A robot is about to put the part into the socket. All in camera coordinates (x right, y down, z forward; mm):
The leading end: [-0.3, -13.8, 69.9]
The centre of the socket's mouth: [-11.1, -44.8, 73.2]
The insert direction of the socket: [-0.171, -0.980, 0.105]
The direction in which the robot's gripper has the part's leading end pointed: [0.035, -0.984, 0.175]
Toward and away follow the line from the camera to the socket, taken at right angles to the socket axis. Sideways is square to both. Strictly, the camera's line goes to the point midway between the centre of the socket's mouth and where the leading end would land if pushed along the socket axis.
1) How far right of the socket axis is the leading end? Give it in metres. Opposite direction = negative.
0.0053
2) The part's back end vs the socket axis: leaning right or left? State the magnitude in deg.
left, 12°
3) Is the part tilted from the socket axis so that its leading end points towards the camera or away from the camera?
away
